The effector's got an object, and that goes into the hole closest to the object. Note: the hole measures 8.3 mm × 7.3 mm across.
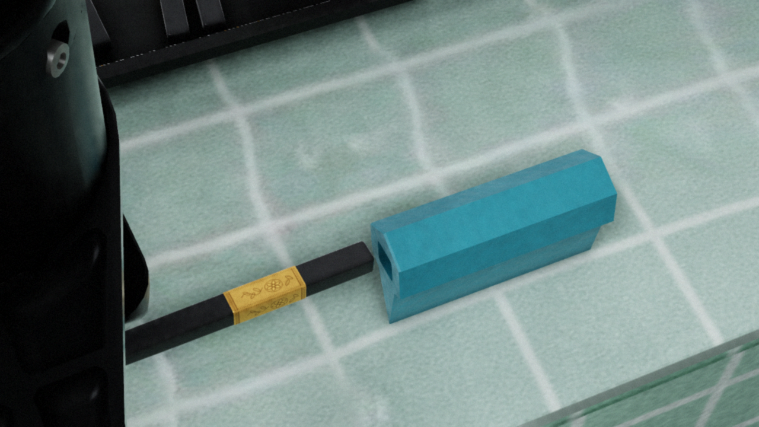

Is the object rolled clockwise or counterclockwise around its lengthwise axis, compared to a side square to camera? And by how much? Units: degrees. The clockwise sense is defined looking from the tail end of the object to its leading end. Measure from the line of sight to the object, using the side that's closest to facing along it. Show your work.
Across its leading end, its midline runs from (363, 245) to (375, 265)
Square to the camera, that would run from (364, 242) to (374, 268)
So it's rolled about 33° counterclockwise
Answer: 33° counterclockwise

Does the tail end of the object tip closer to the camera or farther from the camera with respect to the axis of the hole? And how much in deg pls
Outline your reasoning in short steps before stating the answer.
If it were straight, the object would be seen about 77° from end-on
It's seen about 72° from end-on
Its tail end leans 77 - 72 = 5° closer to the camera, so its leading end points farther from the camera
Answer: 5° closer

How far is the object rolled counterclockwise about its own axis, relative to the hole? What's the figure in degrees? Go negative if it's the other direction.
-6

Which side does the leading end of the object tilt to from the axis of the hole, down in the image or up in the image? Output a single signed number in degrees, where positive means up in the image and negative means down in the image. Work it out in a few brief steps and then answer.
Leading end at (369, 255)
50 mm back along its center line: (170, 331)
If it were straight, that would be at (167, 327)
The difference has a component of 4.5 px down in the image
At about 4.43 px/mm, that's 4.5 / 4.43 = 1.0 mm
Its tail end leans asin(1.0 / 50) = 1° that way, so its leading end points up in the image
Answer: +1

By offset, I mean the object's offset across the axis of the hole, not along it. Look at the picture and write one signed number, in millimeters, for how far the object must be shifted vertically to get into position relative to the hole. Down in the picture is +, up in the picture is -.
+2.5 mm

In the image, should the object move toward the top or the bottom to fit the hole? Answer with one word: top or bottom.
bottom

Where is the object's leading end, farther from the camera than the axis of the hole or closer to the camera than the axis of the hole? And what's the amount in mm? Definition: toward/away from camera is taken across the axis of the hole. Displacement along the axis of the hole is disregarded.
0.9 mm closer

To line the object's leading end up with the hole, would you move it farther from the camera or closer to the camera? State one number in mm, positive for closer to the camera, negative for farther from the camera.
-0.9
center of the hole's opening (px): (385, 261)
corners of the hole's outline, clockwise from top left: (377, 239), (391, 263), (392, 283), (378, 259)
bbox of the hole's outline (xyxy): [377, 239, 392, 283]
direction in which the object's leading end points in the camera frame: [0.89, -0.33, 0.32]
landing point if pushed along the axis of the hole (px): (382, 250)
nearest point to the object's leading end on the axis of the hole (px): (372, 265)
